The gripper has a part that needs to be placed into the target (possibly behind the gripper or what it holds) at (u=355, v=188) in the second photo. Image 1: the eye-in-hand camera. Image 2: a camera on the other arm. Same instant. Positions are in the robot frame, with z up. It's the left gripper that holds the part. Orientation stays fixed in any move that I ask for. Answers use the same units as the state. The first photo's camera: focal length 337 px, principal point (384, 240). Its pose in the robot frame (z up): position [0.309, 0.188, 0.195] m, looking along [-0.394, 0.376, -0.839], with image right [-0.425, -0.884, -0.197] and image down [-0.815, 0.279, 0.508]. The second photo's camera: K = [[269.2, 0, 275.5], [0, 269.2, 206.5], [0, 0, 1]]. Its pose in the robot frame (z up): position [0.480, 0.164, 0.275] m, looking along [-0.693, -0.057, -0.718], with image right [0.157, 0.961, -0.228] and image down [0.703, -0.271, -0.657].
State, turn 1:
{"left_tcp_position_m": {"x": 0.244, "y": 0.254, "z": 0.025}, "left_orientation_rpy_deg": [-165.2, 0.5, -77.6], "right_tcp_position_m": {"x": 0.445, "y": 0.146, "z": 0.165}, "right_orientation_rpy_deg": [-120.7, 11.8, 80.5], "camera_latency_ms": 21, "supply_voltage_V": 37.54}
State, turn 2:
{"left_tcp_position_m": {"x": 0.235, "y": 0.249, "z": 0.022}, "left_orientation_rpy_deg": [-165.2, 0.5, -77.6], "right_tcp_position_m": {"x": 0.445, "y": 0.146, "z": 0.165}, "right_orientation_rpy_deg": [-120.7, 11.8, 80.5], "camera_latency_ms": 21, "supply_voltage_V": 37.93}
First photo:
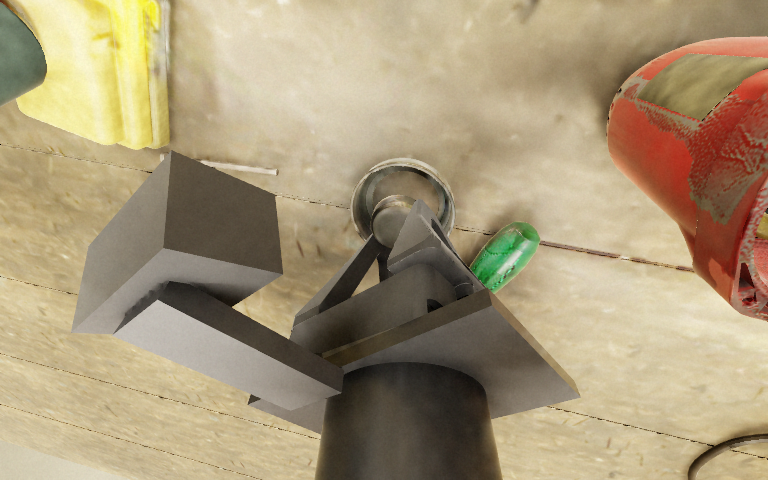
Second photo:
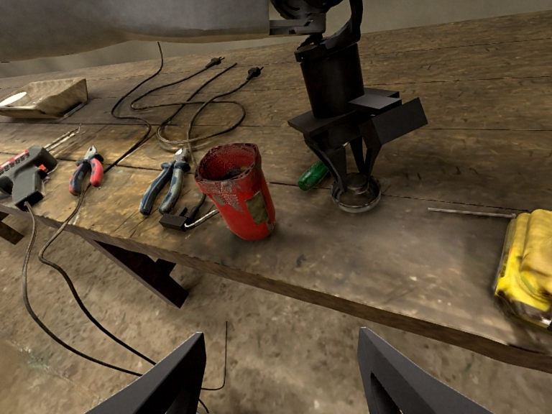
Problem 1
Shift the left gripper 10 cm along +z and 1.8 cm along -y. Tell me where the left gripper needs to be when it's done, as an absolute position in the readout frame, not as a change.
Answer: {"x": 0.235, "y": 0.231, "z": 0.122}
